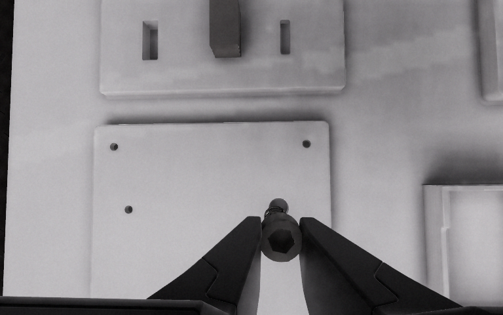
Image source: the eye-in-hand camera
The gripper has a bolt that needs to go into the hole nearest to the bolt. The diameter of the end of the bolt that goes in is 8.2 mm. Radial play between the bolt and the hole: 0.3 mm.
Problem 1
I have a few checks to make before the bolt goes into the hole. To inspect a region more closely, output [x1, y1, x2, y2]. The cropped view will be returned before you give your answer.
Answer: [210, 170, 310, 270]
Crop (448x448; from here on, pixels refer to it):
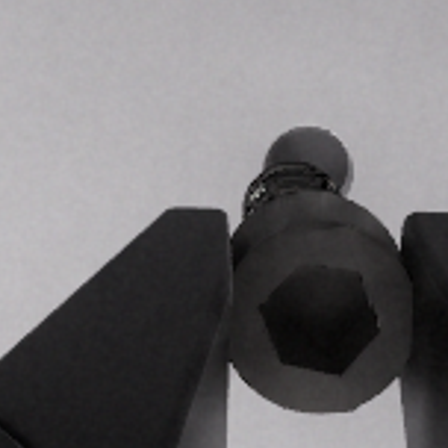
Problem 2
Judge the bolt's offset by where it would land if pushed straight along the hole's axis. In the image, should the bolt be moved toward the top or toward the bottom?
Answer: Top
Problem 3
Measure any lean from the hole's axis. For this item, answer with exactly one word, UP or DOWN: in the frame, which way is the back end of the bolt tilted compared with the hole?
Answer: DOWN
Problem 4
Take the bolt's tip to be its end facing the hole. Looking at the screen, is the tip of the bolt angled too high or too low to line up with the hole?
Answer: Too high
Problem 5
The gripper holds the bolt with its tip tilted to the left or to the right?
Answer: The tip is tilted to the left.
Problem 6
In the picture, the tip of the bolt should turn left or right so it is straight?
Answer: right
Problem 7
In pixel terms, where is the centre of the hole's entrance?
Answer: (308, 170)
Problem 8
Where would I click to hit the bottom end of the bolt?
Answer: (291, 209)
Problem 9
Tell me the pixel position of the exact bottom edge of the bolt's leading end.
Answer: (291, 259)
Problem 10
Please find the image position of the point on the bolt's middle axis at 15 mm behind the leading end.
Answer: (305, 260)
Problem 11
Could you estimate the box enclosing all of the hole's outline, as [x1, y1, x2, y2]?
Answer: [264, 126, 353, 214]
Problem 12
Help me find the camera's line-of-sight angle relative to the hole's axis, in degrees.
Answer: 4
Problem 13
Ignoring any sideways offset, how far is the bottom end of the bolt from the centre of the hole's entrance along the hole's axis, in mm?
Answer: Can't tell exactly when looking along the axis: about 17 to 34 mm. A side view would help.
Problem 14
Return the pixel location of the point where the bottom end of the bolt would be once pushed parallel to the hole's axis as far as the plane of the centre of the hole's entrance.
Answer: (288, 179)
